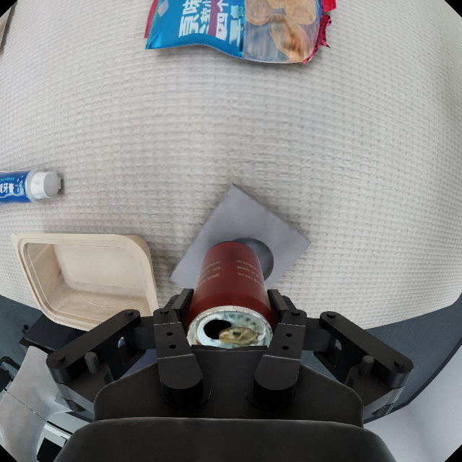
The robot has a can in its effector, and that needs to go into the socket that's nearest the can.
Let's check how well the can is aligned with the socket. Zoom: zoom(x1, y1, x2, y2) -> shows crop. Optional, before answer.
zoom(110, 170, 340, 400)
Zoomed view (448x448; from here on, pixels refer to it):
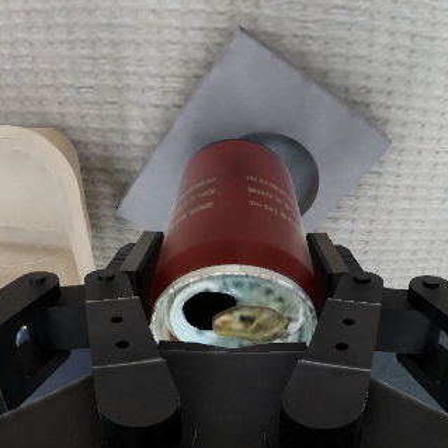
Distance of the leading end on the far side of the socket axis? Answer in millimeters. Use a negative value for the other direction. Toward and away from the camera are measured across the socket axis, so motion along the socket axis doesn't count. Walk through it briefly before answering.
Leading end at (235,190), socket at (262,185)
Gap along the axis ≈ 13.7 mm
Pushed straight in, it lands at (235,176)
Its miss has a component of 11.1 px nearer to the camera
Scale that way ≈ 1.75 px/mm
Offset = 11.1 / 1.75 = 6.3 mm
=> -6.3
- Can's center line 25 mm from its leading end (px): (235,219)
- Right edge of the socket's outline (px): (319,180)
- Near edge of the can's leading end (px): (231,137)
